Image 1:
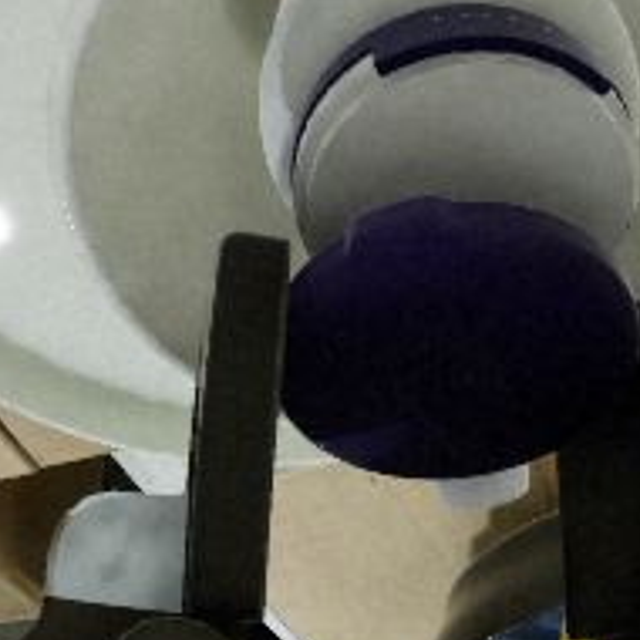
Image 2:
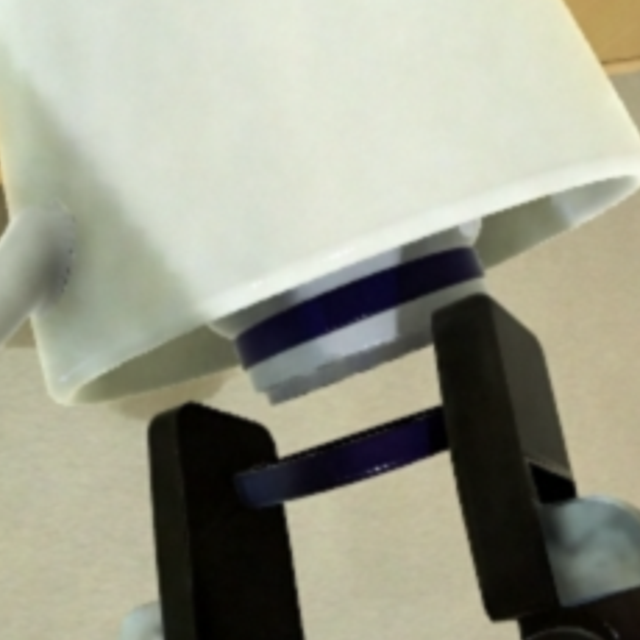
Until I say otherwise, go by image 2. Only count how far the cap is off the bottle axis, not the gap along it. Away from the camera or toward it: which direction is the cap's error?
Toward the camera.
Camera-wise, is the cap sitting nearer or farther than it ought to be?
nearer
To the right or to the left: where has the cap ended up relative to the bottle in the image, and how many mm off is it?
To the left, 5 mm
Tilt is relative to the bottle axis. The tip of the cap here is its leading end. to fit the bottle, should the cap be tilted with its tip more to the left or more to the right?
left
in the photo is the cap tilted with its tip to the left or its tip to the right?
right
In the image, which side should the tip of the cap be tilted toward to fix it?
Left
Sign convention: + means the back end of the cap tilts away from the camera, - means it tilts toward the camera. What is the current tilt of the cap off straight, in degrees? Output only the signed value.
-2
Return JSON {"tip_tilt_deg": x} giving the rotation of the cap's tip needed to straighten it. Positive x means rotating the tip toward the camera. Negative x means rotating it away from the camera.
{"tip_tilt_deg": 2}
